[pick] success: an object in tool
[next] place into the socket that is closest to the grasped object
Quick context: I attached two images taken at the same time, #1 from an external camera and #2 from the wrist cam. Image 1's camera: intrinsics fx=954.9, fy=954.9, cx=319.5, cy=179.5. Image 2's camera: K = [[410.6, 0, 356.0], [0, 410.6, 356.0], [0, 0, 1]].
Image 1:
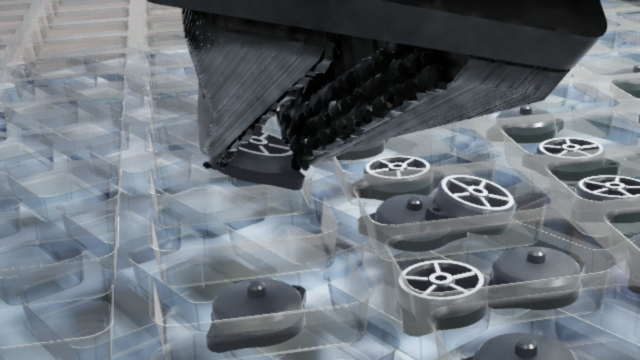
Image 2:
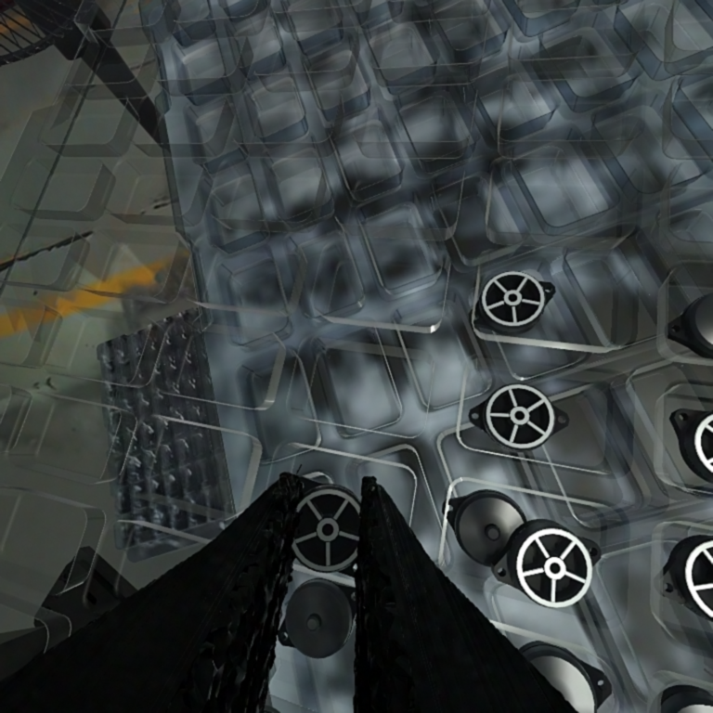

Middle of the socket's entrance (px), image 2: (337, 499)
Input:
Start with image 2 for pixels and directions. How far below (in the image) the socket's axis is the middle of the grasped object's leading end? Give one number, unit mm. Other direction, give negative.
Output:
5
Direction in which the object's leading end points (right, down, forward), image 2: [-0.05, 0.21, 0.98]
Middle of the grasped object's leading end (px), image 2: (328, 524)
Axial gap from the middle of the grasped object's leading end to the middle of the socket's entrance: 14 mm
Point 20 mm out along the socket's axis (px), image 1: (235, 135)
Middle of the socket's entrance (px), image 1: (242, 217)
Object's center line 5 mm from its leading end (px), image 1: (255, 146)
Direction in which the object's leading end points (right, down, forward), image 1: [-0.23, 0.92, 0.32]
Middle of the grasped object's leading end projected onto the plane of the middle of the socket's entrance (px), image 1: (254, 223)
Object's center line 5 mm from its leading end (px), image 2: (327, 528)
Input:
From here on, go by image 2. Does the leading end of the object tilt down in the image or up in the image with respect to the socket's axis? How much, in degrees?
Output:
Up, 8 degrees
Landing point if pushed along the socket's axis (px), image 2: (342, 518)
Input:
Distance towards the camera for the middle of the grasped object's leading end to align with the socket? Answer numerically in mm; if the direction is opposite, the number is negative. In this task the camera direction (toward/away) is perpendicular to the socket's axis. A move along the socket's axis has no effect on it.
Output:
0
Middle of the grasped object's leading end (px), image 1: (250, 167)
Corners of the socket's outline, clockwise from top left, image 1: (149, 205), (321, 187), (342, 229), (151, 251)
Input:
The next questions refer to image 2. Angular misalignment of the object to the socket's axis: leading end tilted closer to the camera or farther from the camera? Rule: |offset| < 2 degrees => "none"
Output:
Farther
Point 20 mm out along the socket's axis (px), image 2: (314, 504)
